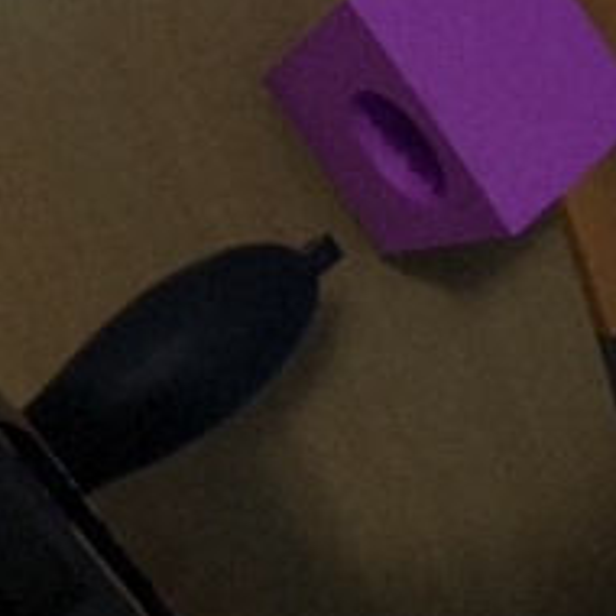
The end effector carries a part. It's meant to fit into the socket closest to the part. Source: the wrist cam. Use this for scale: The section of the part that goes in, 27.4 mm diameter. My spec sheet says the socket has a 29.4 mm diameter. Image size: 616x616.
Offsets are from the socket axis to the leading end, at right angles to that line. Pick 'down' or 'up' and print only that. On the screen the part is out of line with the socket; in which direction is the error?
down
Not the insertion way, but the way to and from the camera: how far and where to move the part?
10 mm farther from the camera
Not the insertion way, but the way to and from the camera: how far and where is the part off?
10 mm too close to the camera
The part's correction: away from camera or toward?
Away from the camera.
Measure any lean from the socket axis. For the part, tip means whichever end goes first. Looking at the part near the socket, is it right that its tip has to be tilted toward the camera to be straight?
Yes
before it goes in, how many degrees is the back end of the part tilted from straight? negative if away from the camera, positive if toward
+2.5°
